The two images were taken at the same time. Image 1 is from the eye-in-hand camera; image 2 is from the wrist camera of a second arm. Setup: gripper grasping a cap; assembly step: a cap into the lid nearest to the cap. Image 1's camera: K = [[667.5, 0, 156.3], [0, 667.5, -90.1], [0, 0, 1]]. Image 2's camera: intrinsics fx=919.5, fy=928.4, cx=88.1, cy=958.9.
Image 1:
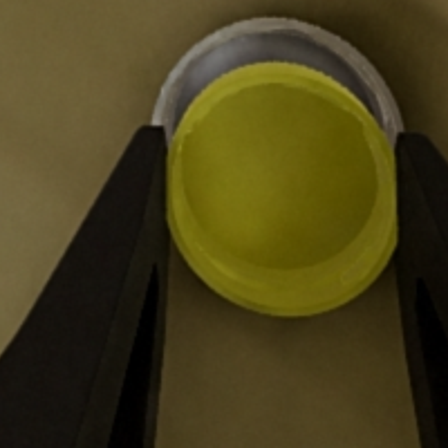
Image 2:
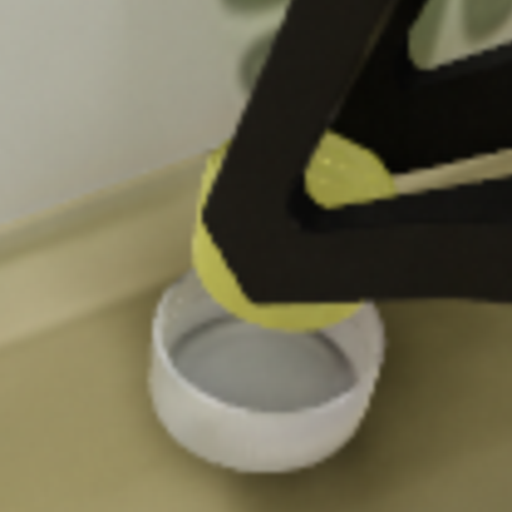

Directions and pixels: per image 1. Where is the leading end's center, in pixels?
(277, 166)
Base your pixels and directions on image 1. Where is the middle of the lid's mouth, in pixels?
(275, 147)
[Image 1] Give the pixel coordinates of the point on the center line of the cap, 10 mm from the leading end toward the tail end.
(280, 191)
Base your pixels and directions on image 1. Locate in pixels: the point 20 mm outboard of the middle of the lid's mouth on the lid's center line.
(280, 182)
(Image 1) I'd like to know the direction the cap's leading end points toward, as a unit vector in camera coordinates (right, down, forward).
[0.14, 0.06, 0.99]
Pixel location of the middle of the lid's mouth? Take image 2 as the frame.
(269, 330)
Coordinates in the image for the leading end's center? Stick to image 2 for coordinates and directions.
(283, 264)
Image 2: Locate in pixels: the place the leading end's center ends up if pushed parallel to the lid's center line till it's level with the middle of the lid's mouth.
(270, 331)
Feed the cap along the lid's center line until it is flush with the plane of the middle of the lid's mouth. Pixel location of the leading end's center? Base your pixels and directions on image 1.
(274, 148)
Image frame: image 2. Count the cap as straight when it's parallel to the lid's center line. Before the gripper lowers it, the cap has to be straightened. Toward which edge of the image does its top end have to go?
Left
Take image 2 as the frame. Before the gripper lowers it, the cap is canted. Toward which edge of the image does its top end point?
Right
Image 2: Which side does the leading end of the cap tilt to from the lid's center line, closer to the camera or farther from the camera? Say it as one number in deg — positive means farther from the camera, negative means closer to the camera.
1
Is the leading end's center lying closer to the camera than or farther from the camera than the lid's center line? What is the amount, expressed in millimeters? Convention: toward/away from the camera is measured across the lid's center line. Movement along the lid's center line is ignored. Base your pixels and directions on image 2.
Closer, 0.2 mm
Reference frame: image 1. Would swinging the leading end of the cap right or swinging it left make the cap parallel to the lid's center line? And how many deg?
0 degrees
